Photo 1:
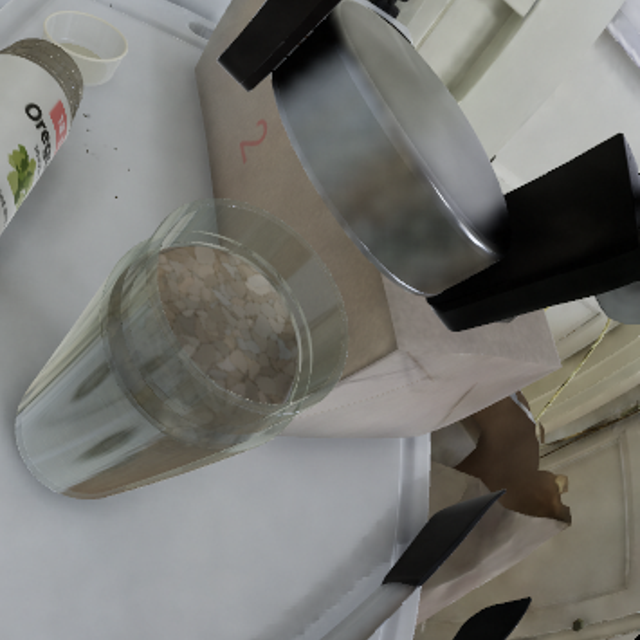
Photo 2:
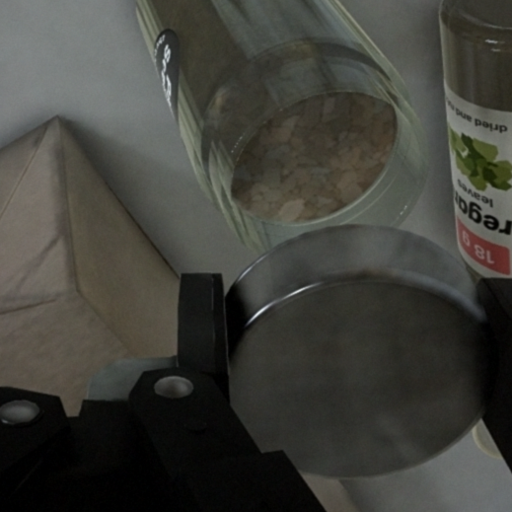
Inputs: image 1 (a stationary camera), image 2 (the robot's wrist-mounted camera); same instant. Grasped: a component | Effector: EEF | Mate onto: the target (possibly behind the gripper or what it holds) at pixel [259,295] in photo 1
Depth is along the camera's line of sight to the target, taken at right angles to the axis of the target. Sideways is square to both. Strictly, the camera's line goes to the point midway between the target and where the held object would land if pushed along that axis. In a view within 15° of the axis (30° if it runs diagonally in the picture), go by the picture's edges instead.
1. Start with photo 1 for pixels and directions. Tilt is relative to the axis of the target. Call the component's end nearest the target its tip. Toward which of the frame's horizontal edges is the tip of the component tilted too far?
Toward the top edge

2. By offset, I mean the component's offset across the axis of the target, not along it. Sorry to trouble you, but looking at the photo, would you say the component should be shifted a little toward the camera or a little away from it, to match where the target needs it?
toward

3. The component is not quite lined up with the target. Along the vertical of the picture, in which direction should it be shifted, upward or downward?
Downward

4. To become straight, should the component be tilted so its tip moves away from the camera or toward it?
It should be tilted so its tip moves away from the camera.
